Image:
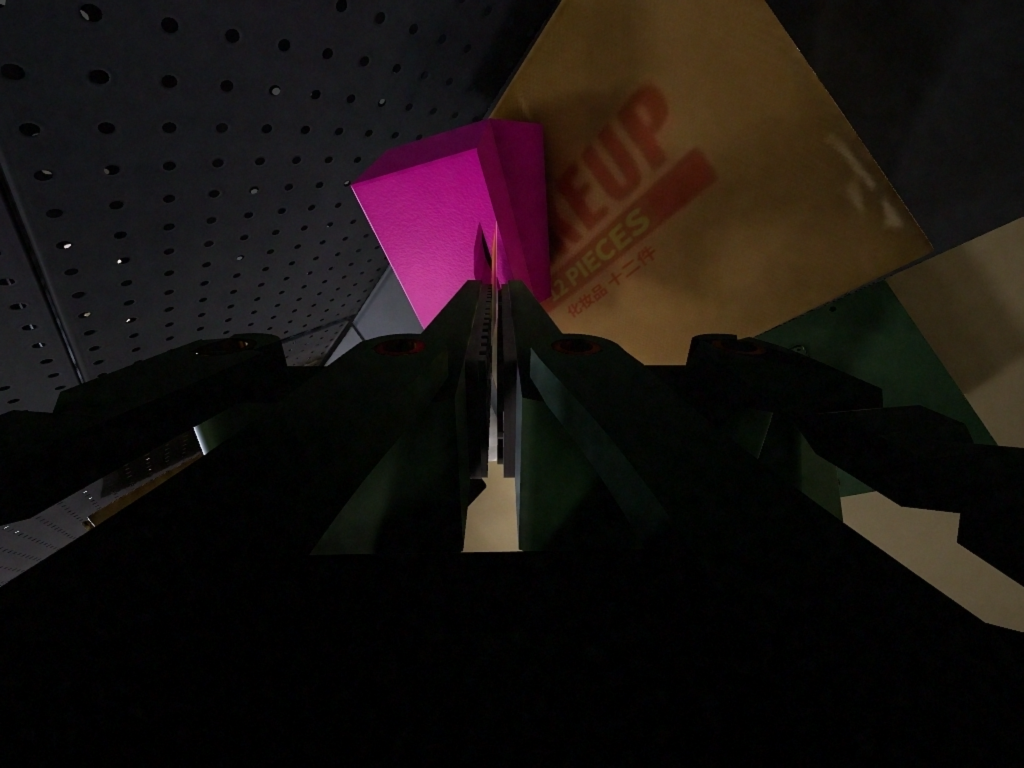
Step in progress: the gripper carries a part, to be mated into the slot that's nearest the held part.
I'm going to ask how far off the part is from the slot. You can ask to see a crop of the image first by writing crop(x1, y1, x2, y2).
crop(410, 120, 630, 340)
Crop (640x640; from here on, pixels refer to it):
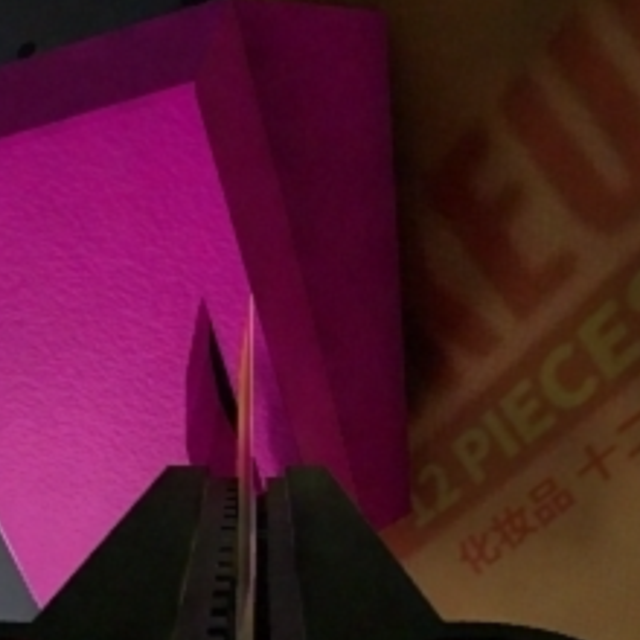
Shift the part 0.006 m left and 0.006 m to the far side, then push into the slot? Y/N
No. Tilt the part's rear end 5° left and 5° to the near side, pivoting on its leading end. Then make that move, and slide it straight in.
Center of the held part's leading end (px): [280, 479]
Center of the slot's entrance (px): [231, 495]
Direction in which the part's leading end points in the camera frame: [-0.02, -0.76, 0.65]
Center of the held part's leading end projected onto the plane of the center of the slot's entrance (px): [282, 461]
